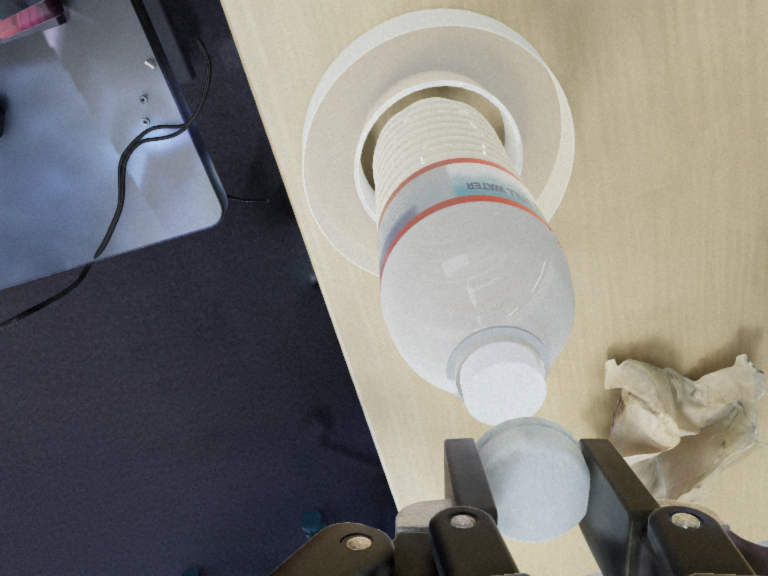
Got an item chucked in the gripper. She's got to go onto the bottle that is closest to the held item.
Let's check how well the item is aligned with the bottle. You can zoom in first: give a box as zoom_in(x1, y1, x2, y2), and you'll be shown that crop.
zoom_in(390, 310, 650, 570)
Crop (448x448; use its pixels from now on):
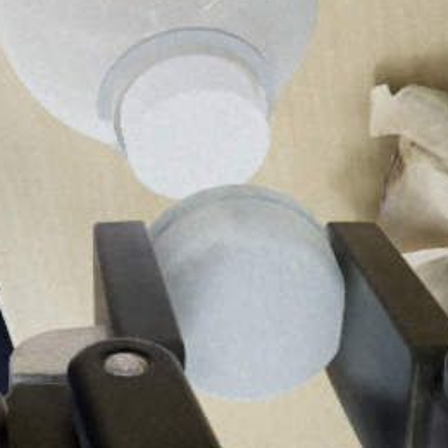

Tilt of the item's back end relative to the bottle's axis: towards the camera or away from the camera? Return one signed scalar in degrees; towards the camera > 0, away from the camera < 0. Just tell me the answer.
12

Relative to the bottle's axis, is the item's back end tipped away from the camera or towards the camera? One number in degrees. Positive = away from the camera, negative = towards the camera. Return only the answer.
-12

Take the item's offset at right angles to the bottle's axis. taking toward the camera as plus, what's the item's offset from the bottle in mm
-3.8 mm

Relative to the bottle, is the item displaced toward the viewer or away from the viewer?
Away from the viewer
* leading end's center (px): [233, 270]
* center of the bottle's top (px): [198, 147]
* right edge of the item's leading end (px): [332, 245]
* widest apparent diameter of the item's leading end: 202 px
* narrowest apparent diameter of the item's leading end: 169 px
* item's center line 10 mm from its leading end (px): [246, 314]
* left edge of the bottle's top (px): [129, 165]
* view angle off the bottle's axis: 41 deg
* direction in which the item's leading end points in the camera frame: [0.02, -0.33, 0.94]
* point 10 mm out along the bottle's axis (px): [211, 190]
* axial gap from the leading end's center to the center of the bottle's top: 22.6 mm
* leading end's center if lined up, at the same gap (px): [229, 251]
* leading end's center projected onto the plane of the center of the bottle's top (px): [202, 165]
